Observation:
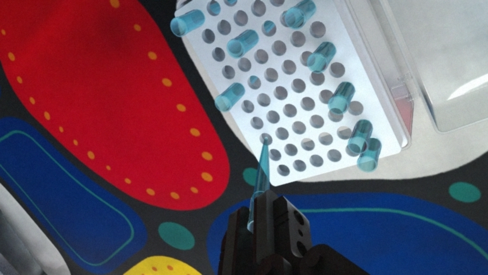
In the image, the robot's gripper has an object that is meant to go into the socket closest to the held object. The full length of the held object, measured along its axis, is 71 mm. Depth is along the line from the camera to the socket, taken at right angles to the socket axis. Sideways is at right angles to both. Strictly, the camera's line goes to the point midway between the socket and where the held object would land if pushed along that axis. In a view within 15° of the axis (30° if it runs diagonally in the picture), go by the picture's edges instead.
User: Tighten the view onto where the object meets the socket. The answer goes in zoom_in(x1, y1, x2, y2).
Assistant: zoom_in(200, 80, 300, 180)
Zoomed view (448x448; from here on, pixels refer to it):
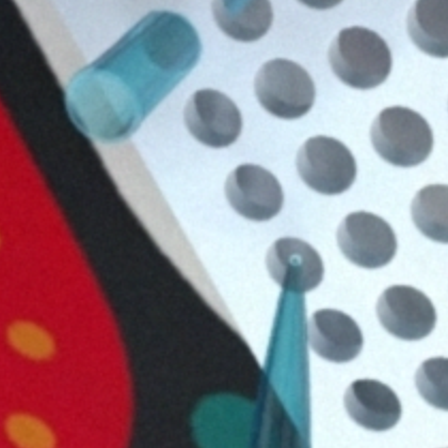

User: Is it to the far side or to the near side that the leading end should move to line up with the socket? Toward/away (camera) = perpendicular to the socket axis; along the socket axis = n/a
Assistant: Far side

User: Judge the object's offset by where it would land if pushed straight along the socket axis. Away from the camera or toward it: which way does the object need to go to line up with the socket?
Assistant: away

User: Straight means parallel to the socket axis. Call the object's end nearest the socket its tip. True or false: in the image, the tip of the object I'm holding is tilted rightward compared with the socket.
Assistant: False

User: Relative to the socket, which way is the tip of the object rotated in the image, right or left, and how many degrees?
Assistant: Left, 15 degrees
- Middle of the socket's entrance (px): x=293, y=264
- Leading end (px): x=295, y=260
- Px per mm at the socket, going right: 8.1
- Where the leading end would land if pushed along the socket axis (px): x=298, y=255
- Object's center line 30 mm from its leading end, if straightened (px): x=203, y=389
